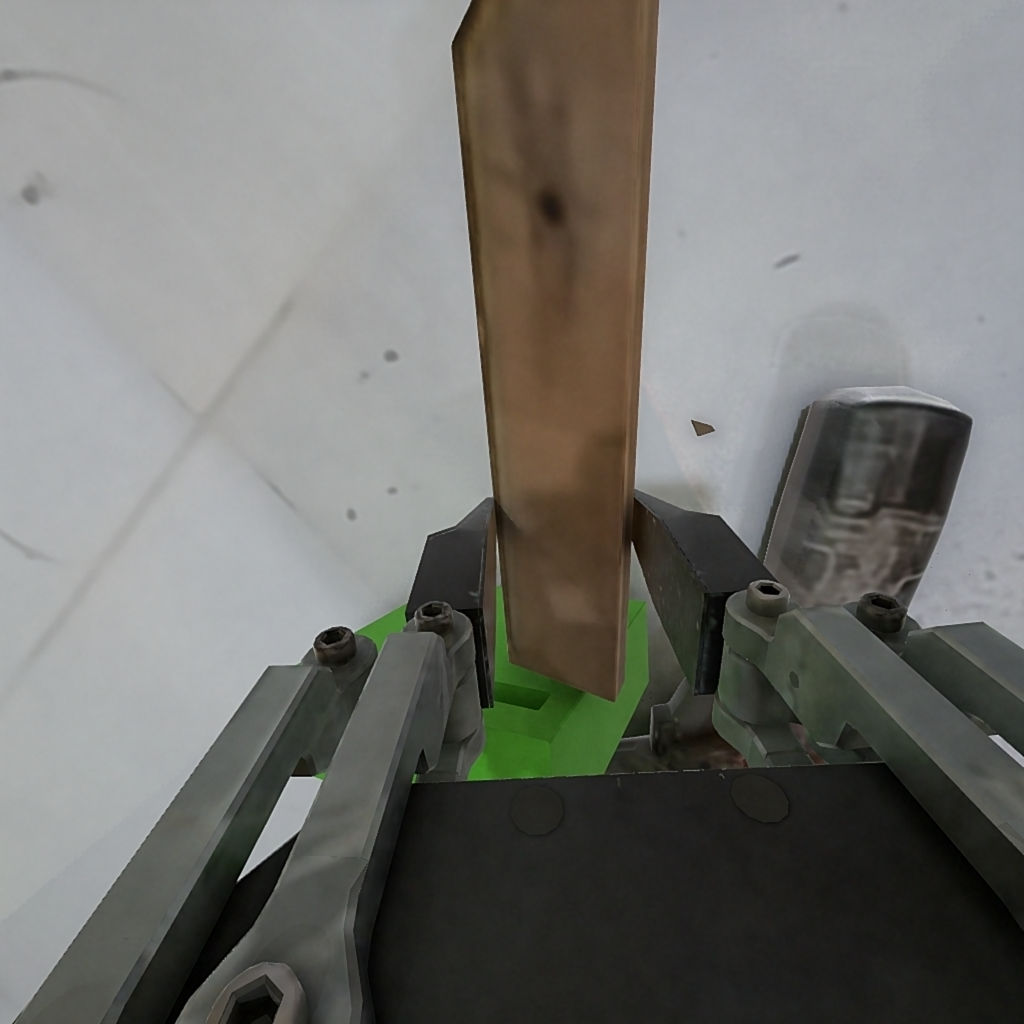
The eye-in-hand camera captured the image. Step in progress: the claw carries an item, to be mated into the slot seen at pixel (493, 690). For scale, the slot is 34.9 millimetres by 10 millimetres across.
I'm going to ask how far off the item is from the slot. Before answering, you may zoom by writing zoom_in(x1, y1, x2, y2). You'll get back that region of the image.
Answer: zoom_in(240, 230, 850, 840)
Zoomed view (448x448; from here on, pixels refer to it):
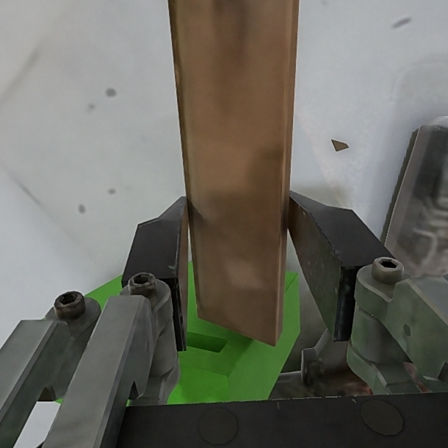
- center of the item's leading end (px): (238, 325)
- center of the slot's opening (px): (186, 338)
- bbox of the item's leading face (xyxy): [197, 306, 282, 348]
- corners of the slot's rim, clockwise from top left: (144, 336), (158, 325), (229, 339), (219, 353)
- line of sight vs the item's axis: 44°
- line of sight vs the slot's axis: 60°
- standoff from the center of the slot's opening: 5 mm
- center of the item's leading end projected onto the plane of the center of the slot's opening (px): (239, 337)

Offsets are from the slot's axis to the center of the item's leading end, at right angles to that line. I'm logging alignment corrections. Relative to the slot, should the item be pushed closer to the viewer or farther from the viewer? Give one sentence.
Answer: It should be pushed farther from the viewer.

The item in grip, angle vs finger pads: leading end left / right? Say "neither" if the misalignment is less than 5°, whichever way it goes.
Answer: neither

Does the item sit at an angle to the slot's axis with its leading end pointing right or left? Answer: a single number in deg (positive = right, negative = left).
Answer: 0

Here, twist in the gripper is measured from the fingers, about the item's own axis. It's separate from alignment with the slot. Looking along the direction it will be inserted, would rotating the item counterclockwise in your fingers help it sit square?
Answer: Yes

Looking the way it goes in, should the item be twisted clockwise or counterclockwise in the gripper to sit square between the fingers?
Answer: It should be twisted counterclockwise in the gripper.

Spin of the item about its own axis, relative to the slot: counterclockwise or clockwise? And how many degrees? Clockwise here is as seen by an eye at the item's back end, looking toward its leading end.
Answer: clockwise, 2°

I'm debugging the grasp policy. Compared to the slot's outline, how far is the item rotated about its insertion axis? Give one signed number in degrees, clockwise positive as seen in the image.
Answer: 2°

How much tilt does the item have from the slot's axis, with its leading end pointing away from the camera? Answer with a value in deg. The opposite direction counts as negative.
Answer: 17

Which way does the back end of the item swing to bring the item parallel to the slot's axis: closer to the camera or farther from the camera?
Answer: farther
